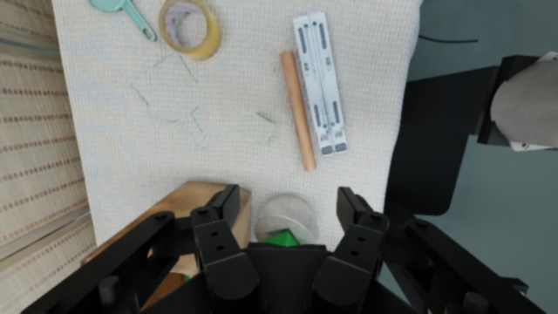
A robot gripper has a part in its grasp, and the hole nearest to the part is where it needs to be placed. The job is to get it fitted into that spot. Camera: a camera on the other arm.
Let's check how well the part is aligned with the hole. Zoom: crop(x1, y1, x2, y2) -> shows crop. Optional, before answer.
crop(230, 180, 330, 280)
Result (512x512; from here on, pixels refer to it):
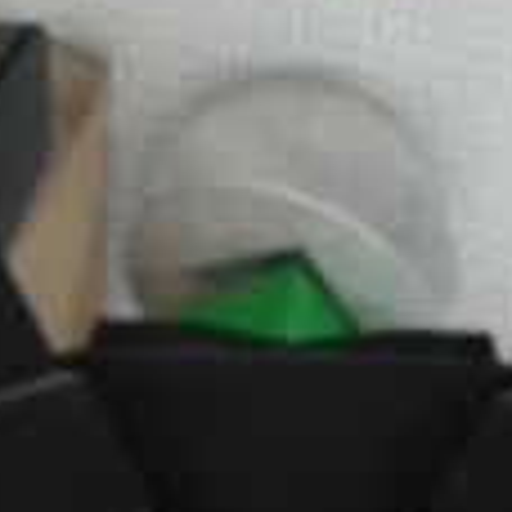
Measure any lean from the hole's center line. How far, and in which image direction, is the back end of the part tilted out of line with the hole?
10° to the right
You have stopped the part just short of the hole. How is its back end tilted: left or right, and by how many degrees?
Right, 10°
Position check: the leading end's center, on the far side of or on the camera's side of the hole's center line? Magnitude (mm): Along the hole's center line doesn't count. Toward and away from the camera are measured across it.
Hard to tell from this view: probably between 0.0 mm and 13.0 mm to the far side. A closer look or another angle would help.
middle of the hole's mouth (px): (278, 313)
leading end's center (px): (273, 337)
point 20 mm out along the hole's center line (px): (262, 352)
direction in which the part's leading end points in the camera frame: [0.16, -0.46, 0.87]
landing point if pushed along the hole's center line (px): (280, 319)
